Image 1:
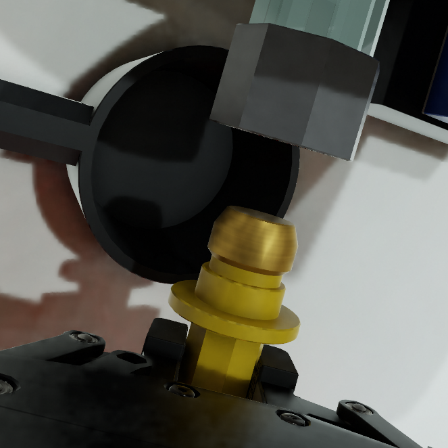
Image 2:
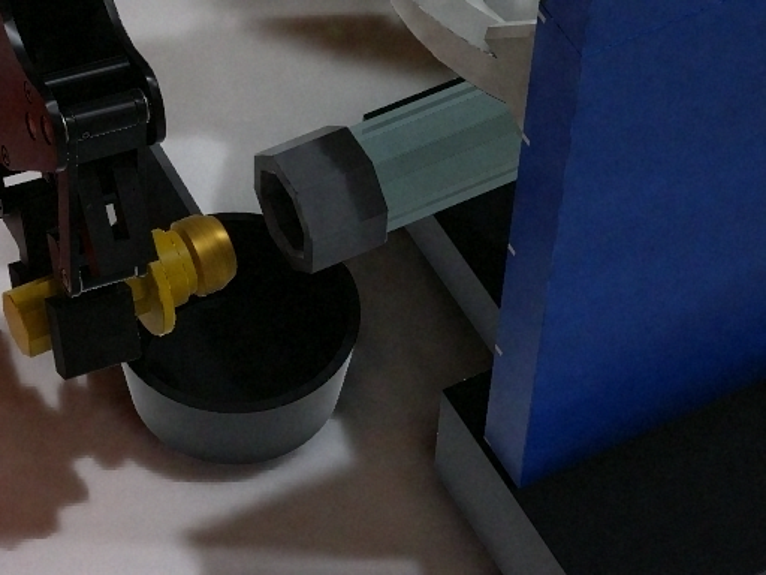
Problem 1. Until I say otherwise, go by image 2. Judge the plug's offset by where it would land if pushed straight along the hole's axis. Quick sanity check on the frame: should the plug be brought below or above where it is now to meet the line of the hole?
Above
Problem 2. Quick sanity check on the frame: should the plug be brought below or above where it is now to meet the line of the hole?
Above
